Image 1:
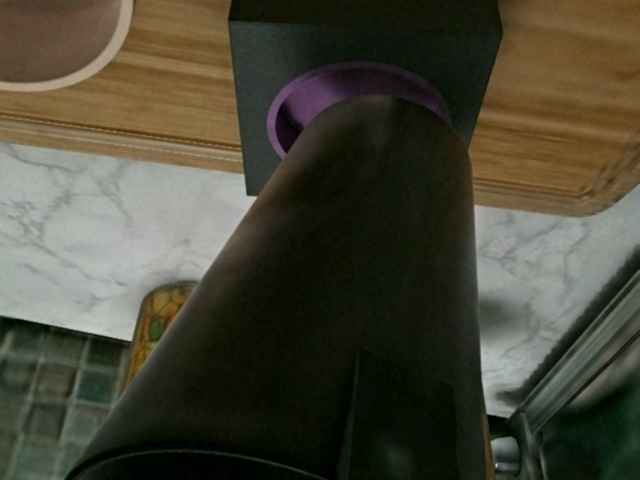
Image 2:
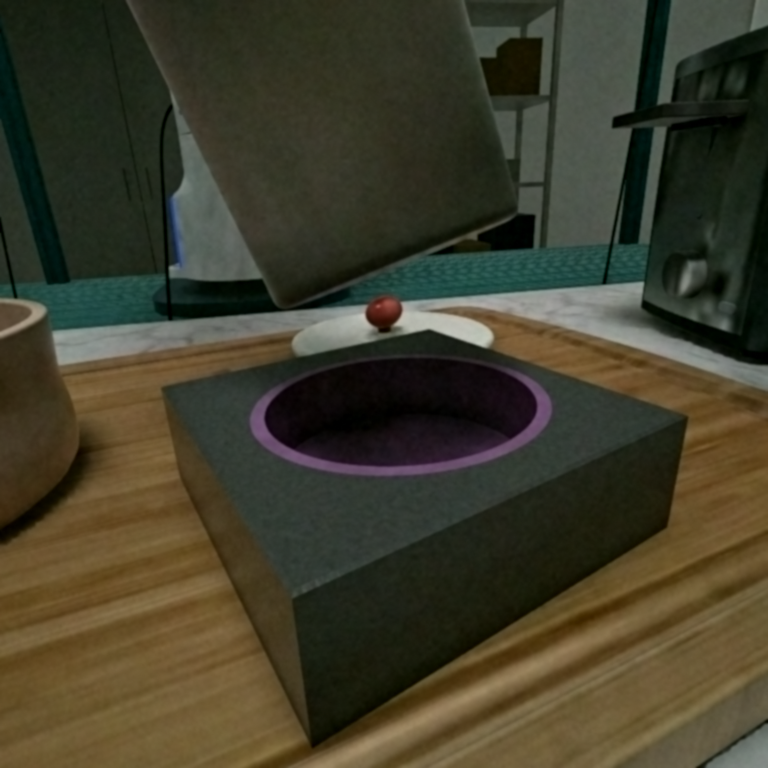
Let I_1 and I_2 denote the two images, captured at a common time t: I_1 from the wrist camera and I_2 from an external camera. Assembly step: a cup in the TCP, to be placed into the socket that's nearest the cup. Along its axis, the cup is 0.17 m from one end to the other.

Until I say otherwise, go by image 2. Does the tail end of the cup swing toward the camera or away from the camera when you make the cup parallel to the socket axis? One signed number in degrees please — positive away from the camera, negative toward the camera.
-9
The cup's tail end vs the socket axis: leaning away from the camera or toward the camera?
away
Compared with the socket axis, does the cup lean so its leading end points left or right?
right
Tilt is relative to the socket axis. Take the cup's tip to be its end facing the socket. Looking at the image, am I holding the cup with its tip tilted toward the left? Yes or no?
No
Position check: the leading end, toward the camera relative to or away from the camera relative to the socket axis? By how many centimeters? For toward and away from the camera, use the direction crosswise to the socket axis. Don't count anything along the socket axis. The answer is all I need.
away, 1.51 cm
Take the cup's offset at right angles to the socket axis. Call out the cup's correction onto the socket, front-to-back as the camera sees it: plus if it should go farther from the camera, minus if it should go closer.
-15.1 mm
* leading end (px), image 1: [381, 172]
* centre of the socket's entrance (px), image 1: [358, 130]
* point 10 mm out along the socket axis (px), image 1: [358, 147]
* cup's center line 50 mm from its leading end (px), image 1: [360, 243]
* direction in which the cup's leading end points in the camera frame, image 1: [0.22, -0.58, 0.79]
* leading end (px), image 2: [398, 264]
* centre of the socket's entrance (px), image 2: [400, 399]
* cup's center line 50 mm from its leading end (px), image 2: [330, 85]
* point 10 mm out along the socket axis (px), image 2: [399, 365]
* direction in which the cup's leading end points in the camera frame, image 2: [0.37, 0.91, 0.18]
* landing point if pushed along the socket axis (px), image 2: [401, 380]
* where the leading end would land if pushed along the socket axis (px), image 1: [380, 111]
